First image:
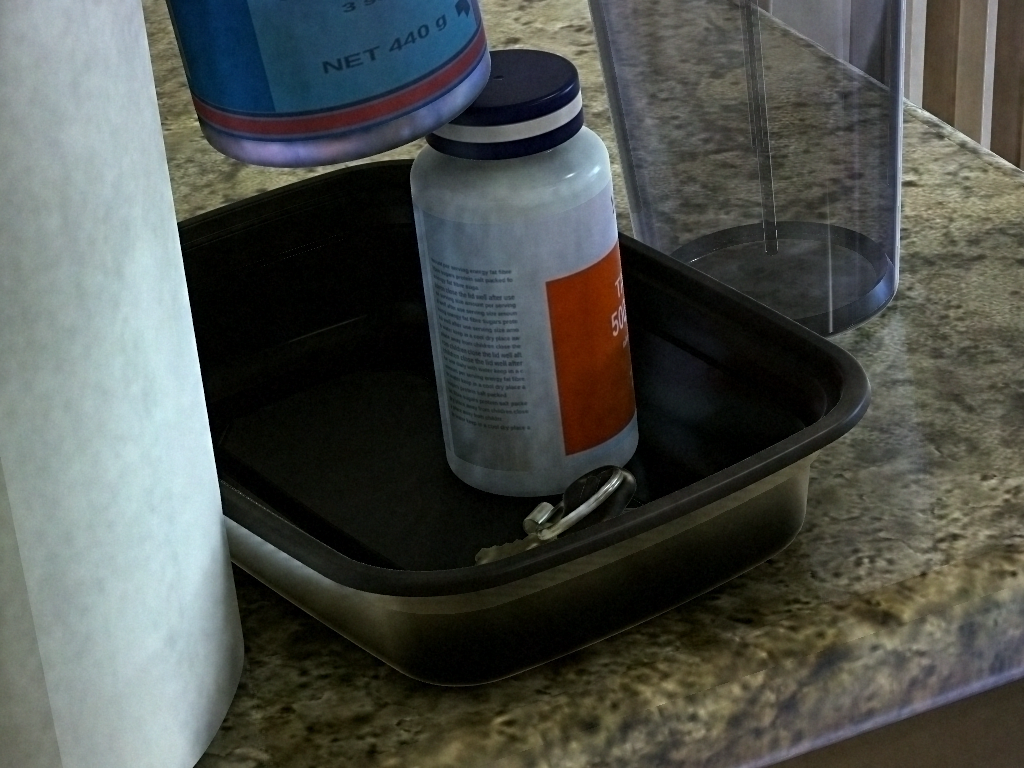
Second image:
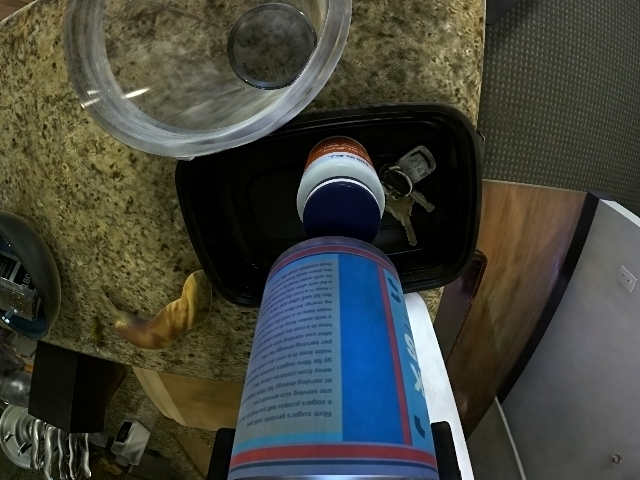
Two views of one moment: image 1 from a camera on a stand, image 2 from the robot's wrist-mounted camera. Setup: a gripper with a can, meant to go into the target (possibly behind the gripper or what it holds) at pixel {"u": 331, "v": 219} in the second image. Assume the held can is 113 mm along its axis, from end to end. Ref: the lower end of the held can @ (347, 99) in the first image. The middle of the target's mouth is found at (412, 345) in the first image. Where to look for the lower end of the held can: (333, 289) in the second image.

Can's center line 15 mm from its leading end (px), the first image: (333, 44)
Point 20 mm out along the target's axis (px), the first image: (403, 274)
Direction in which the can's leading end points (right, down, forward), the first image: [0.20, 0.85, 0.49]
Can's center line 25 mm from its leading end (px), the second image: (333, 324)
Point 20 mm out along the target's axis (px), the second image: (331, 232)
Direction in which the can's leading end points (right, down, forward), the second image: [0.02, -0.57, 0.82]
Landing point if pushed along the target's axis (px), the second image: (333, 230)
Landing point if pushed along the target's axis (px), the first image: (383, 356)

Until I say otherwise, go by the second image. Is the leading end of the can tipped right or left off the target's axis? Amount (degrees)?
1 degree left

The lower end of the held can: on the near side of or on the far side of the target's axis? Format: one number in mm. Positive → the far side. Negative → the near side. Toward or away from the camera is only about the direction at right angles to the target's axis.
8.8

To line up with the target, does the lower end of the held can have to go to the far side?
No

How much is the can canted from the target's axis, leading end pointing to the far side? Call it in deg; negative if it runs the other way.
-6

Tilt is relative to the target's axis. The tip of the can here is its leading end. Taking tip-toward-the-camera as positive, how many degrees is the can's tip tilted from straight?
6 degrees

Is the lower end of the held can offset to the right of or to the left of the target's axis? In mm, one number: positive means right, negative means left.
1.3

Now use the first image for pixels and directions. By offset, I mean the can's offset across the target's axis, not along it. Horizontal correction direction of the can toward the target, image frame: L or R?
R
